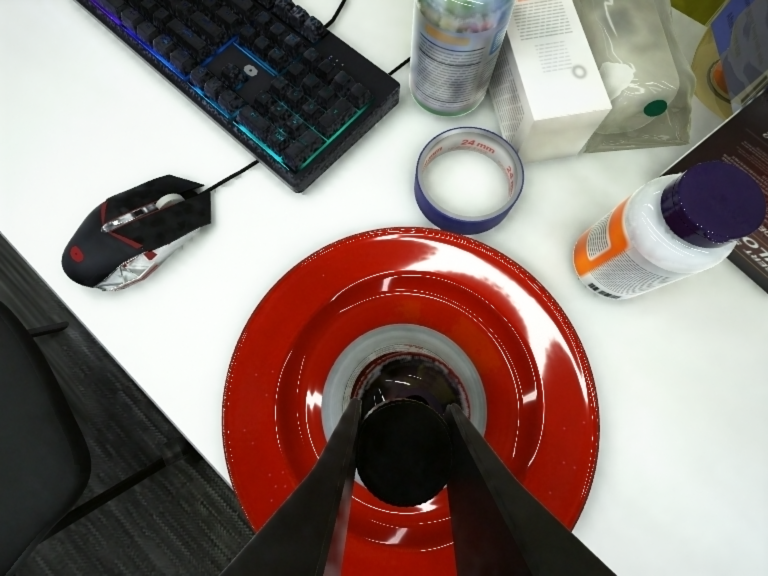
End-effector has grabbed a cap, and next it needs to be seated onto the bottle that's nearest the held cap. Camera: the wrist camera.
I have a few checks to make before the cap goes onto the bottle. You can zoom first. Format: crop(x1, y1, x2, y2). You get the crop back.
crop(300, 360, 450, 510)
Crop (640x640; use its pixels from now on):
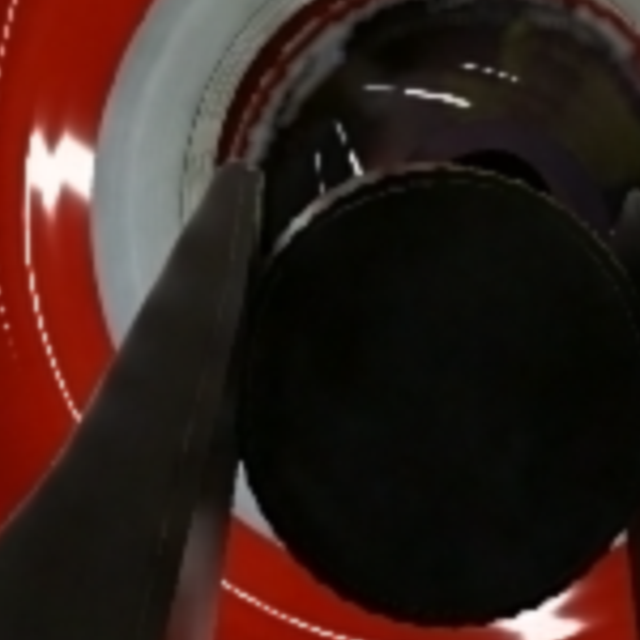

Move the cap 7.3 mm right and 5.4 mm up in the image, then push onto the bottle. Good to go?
Not yet. Tilt the cap's back end 2.7 degrees left, pivoting on its leading end. Then make that move, and guide it straight on.

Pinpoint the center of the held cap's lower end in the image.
(427, 353)

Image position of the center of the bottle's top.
(493, 240)

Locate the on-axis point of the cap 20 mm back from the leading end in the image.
(450, 387)

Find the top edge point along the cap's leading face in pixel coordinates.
(424, 159)

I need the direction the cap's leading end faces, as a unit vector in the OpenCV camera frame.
[-0.03, 0.29, 0.96]

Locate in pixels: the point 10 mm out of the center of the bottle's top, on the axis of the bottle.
(501, 248)

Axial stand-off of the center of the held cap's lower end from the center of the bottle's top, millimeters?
Can't tell exactly from nearly end-on: probably 25 to 42 mm. A side view would settle it.

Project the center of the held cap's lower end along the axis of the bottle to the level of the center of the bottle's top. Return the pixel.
(417, 301)

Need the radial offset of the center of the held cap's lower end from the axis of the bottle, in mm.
9.1 mm
